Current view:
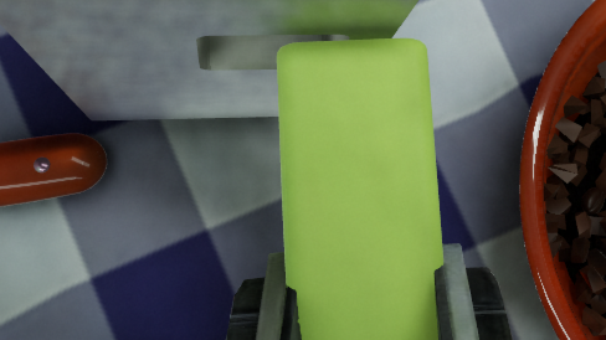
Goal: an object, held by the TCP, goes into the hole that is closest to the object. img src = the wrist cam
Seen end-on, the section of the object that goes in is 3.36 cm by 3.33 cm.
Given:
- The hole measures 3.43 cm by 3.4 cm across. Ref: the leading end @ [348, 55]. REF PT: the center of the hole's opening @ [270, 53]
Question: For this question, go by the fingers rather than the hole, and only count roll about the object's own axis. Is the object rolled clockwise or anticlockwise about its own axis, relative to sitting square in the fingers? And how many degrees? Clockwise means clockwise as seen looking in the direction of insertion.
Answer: 6° clockwise
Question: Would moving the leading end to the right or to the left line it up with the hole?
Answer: left
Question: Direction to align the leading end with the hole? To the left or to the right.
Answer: left
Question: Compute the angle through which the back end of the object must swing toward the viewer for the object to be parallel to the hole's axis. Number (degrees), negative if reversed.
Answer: -1
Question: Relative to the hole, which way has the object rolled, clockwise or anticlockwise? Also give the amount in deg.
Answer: 5° anticlockwise
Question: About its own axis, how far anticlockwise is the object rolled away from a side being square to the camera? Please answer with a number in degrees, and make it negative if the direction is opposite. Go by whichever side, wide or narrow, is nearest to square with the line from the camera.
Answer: -4
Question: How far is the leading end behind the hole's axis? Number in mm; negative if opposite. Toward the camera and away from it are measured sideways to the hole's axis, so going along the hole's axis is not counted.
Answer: -3
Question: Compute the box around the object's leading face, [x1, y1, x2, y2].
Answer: [277, 34, 426, 74]
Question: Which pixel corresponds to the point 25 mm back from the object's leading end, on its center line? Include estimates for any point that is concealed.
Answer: [354, 160]
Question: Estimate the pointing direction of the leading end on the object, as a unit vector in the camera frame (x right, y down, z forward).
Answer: [-0.06, -0.98, 0.18]
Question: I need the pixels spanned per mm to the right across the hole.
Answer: 4.2
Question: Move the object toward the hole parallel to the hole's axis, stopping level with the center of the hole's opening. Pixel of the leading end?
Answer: [348, 47]
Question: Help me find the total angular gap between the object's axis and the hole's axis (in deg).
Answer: 1
